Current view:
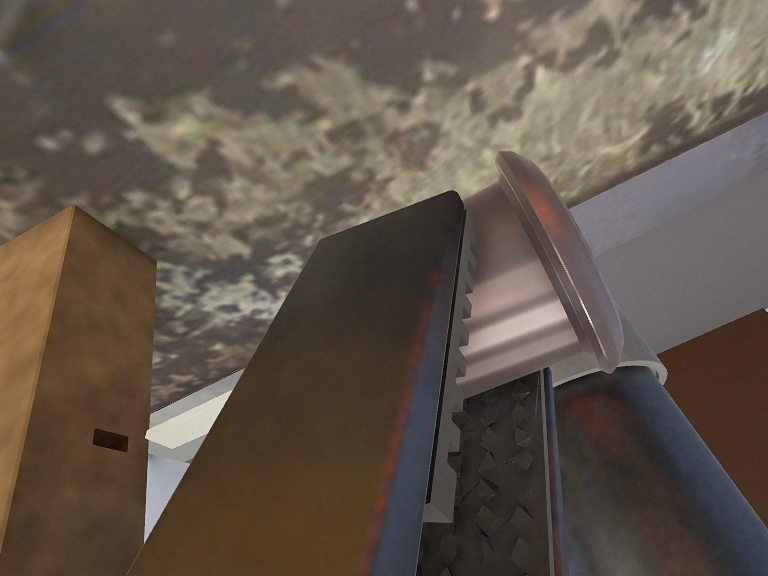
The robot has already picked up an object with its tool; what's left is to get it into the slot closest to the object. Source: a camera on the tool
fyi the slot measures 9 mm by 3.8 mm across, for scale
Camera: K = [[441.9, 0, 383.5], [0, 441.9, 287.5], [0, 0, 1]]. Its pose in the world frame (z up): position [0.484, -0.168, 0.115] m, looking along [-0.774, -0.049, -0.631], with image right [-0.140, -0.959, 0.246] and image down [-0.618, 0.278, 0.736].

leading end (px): [159, 439]
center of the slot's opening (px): [111, 440]
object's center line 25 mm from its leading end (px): [247, 399]
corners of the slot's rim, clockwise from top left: [94, 427], [128, 436], [127, 452], [92, 444]
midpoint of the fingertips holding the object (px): [443, 313]
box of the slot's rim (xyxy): [92, 427, 128, 452]
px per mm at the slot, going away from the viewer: 3.8
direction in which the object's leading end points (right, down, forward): [-0.86, 0.43, 0.29]
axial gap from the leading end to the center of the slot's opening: 11.3 mm
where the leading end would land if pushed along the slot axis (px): [117, 459]
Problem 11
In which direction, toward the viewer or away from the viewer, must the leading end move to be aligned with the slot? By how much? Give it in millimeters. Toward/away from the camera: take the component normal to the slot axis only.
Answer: 0.3 mm away
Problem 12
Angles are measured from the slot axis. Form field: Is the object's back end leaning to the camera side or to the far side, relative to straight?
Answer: The back end leans 9° to the camera side.
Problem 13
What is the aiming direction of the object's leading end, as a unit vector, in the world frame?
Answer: [-0.37, 0.92, -0.08]
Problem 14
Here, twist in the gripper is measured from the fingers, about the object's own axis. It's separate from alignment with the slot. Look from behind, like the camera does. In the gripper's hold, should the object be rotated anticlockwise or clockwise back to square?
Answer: It should be rotated clockwise by 9 degrees.
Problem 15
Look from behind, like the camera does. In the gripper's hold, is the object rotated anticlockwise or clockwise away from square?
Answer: It's rotated anticlockwise by 9 degrees.
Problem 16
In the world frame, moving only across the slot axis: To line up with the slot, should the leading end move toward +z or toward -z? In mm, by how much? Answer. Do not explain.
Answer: 3.6 mm -z
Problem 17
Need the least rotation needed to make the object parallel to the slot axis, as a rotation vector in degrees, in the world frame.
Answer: [5, 1, -7]
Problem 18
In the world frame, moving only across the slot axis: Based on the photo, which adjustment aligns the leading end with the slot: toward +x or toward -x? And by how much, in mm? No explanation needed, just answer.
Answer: 2.2 mm +x
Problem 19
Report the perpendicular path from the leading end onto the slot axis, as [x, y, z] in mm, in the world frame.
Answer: [2.2, 0.6, -3.6]
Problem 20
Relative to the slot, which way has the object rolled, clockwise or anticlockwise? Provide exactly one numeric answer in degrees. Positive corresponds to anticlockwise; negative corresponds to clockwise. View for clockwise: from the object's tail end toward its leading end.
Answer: -10
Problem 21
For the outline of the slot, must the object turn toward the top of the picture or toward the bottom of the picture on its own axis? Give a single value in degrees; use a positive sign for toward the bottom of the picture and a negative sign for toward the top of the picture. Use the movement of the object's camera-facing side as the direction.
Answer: 10
